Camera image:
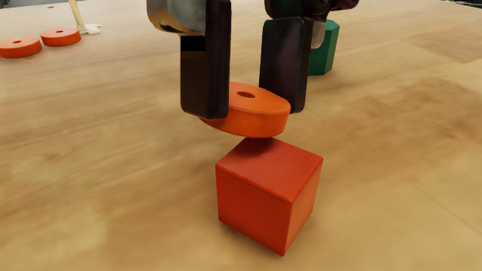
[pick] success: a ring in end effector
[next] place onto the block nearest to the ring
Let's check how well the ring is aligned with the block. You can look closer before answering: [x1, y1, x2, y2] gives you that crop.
[120, 1, 390, 271]
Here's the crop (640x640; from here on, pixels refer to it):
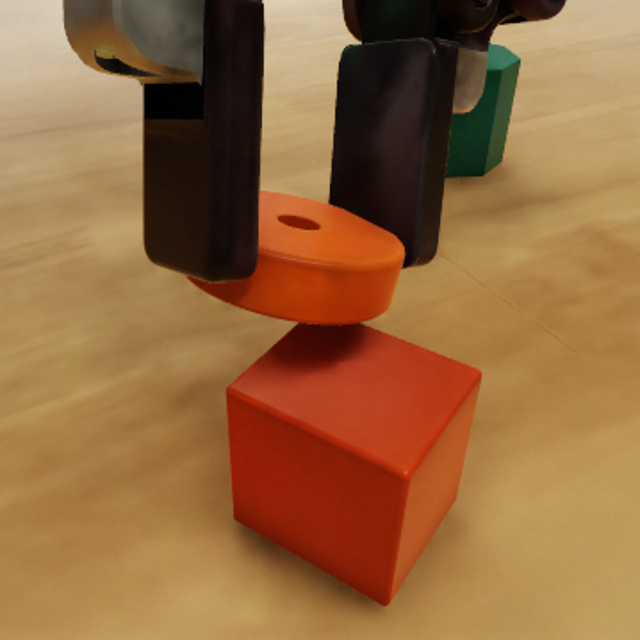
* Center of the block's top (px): [355, 377]
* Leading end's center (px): [284, 277]
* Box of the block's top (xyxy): [220, 302, 486, 477]
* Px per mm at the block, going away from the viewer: 4.1
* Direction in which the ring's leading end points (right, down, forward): [-0.20, 0.90, 0.40]
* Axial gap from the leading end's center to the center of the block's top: 9.5 mm
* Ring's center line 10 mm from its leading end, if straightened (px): [283, 225]
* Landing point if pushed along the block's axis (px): [284, 322]
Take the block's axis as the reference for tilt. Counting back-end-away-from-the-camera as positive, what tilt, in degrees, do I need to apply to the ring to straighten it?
-13 degrees
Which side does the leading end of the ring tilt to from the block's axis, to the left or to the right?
Left
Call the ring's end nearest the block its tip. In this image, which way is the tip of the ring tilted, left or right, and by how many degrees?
Left, 11 degrees
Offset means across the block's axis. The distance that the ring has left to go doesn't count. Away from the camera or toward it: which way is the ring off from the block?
away
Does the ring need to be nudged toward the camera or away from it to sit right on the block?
Toward it
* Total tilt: 17 deg
